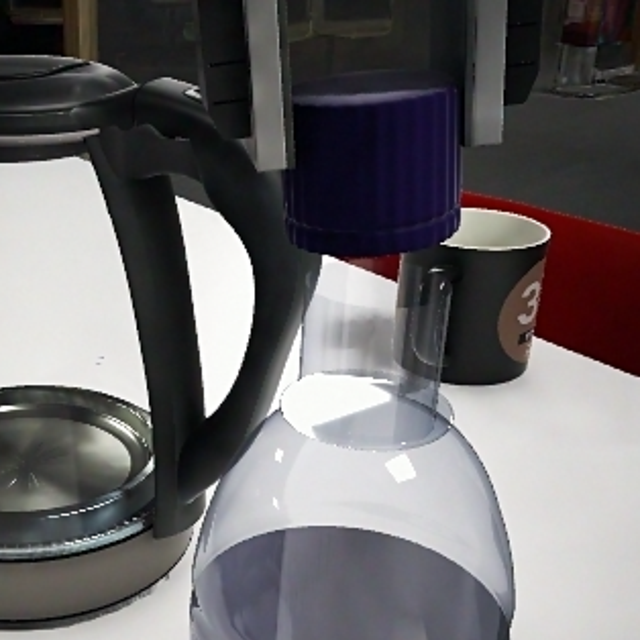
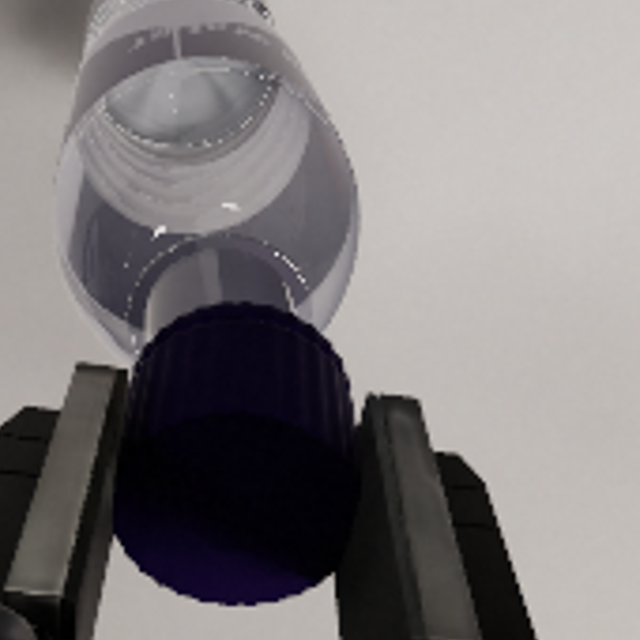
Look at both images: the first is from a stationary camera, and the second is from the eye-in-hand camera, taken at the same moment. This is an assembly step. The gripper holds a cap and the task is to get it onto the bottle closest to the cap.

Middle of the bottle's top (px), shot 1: (365, 403)
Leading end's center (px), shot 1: (371, 230)
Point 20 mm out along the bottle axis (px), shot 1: (375, 300)
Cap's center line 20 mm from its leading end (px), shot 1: (368, 115)
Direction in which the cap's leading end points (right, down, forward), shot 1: [0.13, 0.89, 0.43]
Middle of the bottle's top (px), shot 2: (220, 321)
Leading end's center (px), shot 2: (239, 395)
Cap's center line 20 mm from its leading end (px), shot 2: (236, 490)
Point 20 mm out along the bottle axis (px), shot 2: (230, 388)
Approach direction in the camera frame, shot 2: [-0.04, -0.55, 0.84]
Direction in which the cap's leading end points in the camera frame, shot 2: [0.07, -0.54, 0.84]
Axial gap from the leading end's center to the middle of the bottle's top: 30.8 mm
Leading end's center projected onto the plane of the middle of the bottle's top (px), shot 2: (222, 289)
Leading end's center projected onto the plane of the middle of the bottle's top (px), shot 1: (356, 389)
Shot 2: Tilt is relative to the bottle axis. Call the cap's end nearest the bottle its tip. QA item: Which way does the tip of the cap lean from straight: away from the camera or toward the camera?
The tip leans 2° away from the camera.
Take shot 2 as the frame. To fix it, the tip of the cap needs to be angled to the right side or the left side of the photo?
It needs to be angled to the left side.
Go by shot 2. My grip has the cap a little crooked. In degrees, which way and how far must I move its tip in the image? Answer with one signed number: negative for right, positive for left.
6°
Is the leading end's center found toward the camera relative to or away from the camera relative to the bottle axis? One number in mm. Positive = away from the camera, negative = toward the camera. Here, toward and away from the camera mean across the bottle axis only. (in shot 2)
-5.9
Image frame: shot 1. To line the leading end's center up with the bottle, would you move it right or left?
Right
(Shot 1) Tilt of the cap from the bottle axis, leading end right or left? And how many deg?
Right, 6°
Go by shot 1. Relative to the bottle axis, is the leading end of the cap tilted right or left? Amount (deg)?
Right, 6°
